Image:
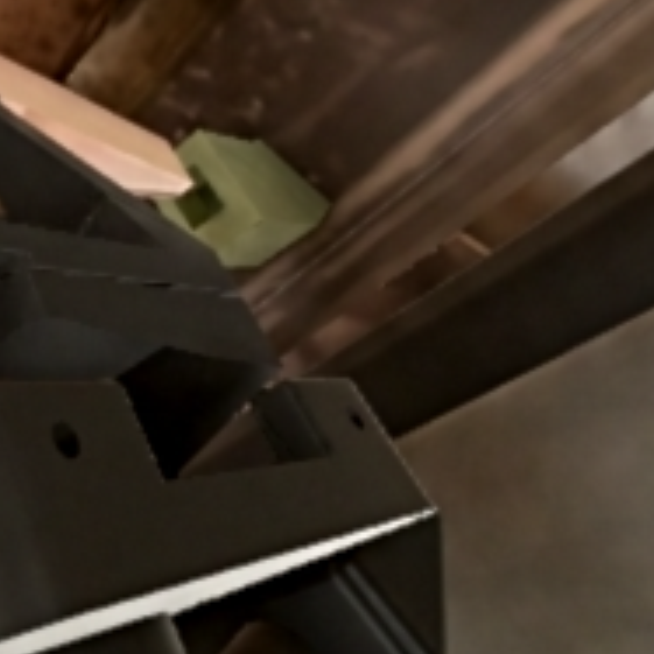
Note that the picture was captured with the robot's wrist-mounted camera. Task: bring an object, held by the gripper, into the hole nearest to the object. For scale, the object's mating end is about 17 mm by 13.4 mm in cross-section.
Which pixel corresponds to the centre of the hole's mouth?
(194, 196)

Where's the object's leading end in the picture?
(170, 169)

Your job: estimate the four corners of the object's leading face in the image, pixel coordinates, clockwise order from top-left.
(147, 156), (167, 140), (194, 183), (173, 199)

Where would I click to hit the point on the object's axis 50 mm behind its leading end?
(66, 142)

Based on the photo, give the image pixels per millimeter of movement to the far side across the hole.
2.8

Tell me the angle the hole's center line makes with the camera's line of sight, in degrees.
29°

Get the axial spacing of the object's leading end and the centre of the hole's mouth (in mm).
17.2 mm

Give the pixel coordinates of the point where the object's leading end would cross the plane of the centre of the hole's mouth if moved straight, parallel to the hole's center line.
(197, 173)

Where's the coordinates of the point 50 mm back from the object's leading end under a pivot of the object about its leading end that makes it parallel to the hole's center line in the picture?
(72, 155)

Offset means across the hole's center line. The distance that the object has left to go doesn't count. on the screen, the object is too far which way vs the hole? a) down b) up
b

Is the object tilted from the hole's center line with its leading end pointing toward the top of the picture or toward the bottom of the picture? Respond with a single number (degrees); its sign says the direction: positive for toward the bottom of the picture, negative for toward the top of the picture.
4

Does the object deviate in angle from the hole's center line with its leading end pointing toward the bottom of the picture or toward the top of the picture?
Down

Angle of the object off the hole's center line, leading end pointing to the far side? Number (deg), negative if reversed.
-3

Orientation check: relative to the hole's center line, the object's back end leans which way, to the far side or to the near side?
Far side

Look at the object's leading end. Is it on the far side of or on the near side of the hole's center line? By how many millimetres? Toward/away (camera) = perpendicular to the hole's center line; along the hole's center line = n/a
Near side, 0.7 mm

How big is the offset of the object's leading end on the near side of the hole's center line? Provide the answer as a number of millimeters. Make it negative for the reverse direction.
0.7
